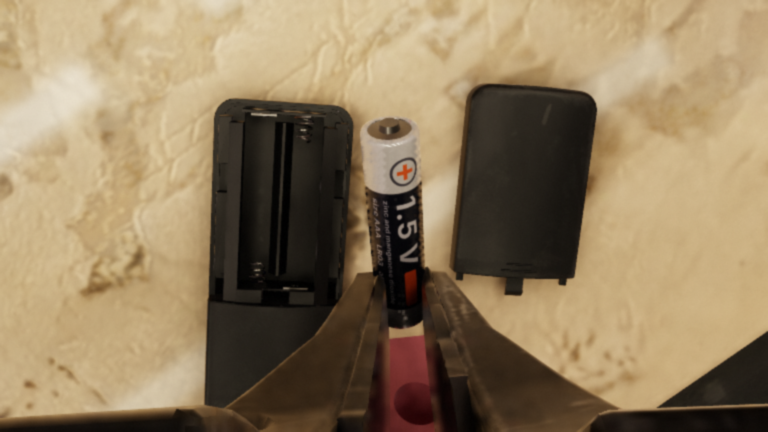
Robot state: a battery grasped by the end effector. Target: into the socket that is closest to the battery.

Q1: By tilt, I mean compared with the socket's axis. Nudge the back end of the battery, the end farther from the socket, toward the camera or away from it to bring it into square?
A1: Toward the camera
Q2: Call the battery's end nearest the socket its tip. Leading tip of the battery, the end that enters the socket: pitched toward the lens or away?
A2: Toward the lens
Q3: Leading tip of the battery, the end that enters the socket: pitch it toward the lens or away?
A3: Away
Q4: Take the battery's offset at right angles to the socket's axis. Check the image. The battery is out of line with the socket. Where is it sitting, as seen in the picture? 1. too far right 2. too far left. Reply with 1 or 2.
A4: 2
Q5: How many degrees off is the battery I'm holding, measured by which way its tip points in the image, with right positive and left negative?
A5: 13°
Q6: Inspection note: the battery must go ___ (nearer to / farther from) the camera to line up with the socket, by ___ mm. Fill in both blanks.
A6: Nearer to, 4 mm
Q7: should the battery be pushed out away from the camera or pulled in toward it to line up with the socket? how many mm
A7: pulled in toward the camera, 4 mm
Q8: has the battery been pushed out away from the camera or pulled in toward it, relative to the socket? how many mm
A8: pushed out away from the camera, 4 mm
